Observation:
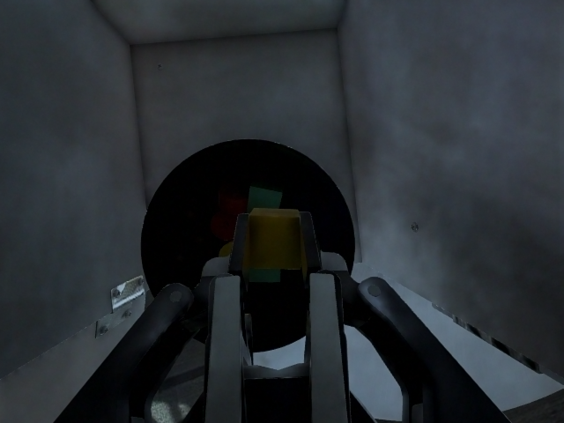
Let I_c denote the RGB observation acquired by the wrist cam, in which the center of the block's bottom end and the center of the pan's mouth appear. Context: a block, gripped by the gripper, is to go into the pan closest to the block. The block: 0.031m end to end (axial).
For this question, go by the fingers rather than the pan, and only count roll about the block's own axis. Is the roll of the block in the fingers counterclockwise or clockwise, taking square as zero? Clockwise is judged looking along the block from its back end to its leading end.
Clockwise
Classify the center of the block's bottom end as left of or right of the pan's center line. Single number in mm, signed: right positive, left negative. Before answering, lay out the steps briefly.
Leading end at (275, 230), pan at (249, 245)
Gap along the axis ≈ 23.9 mm
Pushed straight in, it lands at (275, 228)
Its miss has a component of 26.0 px right
Scale that way ≈ 1.24 px/mm
Offset = 26.0 / 1.24 = 21.0 mm
Final answer: 21.0
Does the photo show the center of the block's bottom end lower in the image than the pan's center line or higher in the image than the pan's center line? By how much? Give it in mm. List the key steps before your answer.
Leading end at (275, 230), pan at (249, 245)
Gap along the axis ≈ 23.9 mm
Pushed straight in, it lands at (275, 228)
Its miss has a component of 17.1 px up in the image
Scale that way ≈ 1.24 px/mm
Offset = 17.1 / 1.24 = 13.8 mm
Final answer: Higher, 13.8 mm
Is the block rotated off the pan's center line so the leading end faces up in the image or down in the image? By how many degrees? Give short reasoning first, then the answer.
Leading end at (275, 230)
30 mm back along its center line: (275, 242)
If it were straight, that would be at (274, 234)
The difference has a component of 8.4 px down in the image
At about 1.74 px/mm, that's 8.4 / 1.74 = 4.8 mm
Its back end leans asin(4.8 / 30) = 9° that way, so its leading end points up in the image
Final answer: Up, 9 degrees
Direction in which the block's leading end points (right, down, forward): [-0.03, -0.15, 0.99]
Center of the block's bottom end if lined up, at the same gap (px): (245, 250)
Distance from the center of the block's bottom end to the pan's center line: 25.1 mm
